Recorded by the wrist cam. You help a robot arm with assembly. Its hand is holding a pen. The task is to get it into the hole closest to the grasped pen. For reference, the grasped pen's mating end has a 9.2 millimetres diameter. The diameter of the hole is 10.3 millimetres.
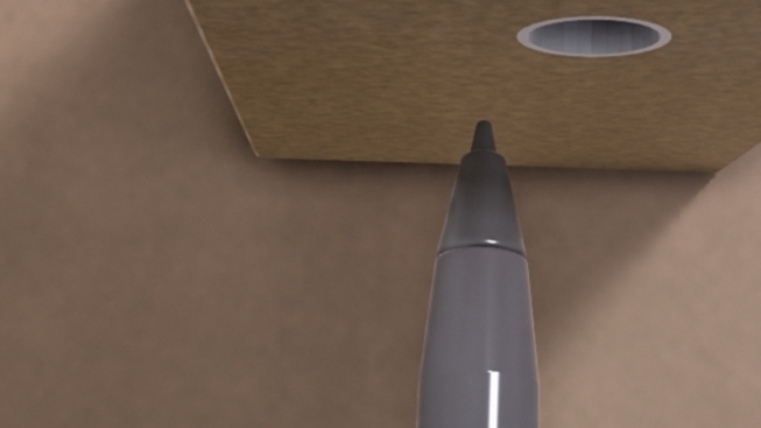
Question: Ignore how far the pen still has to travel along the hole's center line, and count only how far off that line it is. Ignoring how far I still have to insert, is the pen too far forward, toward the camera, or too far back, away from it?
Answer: It's too far back.

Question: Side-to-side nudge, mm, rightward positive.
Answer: 8.6 mm

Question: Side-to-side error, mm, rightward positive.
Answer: -8.6 mm

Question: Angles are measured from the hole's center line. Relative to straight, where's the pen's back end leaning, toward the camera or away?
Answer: It's leaning toward the camera.
